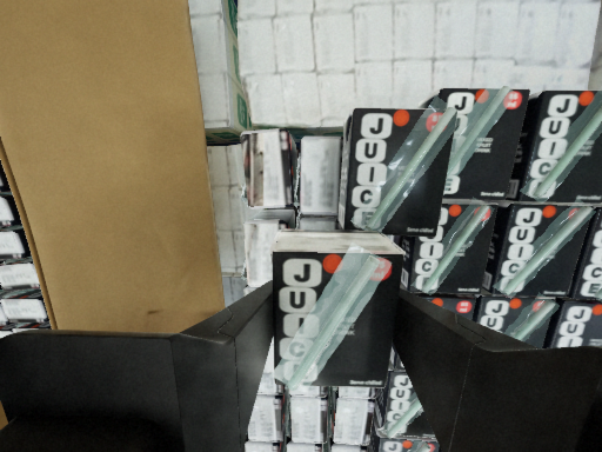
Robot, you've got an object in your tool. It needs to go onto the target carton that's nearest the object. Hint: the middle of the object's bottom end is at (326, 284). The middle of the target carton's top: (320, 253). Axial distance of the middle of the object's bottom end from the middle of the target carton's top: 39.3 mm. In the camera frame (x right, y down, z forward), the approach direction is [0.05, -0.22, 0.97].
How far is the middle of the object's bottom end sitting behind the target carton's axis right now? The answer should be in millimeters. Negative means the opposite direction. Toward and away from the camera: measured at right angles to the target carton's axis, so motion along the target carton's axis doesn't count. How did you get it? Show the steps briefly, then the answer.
Leading end at (326, 284), target carton at (320, 253)
Gap along the axis ≈ 39.3 mm
Pushed straight on, it lands at (323, 257)
Its miss has a component of 4.0 px away from the viewer
Scale that way ≈ 1.37 px/mm
Offset = 4.0 / 1.37 = 2.9 mm
Answer: 2.9

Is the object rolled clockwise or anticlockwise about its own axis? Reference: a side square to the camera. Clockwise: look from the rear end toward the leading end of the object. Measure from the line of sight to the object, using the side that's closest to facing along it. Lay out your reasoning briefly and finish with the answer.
Across its leading end, its midline runs from (281, 283) to (371, 285)
Square to the camera, that would run from (282, 291) to (371, 276)
So it's rolled about 12° clockwise
Answer: Clockwise

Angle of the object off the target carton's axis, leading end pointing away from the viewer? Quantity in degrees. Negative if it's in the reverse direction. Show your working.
If it were straight, the object would be seen about 27° from end-on
It's seen about 29° from end-on
Its rear end leans 29 - 27 = 2° away from the viewer, so its leading end points toward the viewer
Answer: -2

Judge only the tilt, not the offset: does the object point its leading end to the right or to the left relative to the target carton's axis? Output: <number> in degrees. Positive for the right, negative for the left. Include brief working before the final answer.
Leading end at (326, 284)
30 mm back along its center line: (333, 322)
If it were straight, that would be at (330, 319)
The difference has a component of 2.5 px to the right
At about 2.55 px/mm, that's 2.5 / 2.55 = 1.0 mm
Its rear end leans asin(1.0 / 30) = 2° that way, so its leading end points to the left
Answer: -2

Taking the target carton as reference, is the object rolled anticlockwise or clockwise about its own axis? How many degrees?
Anticlockwise, 1°
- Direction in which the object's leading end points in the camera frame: [0.02, -0.25, 0.97]
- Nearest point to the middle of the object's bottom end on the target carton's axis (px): (322, 279)
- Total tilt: 3°
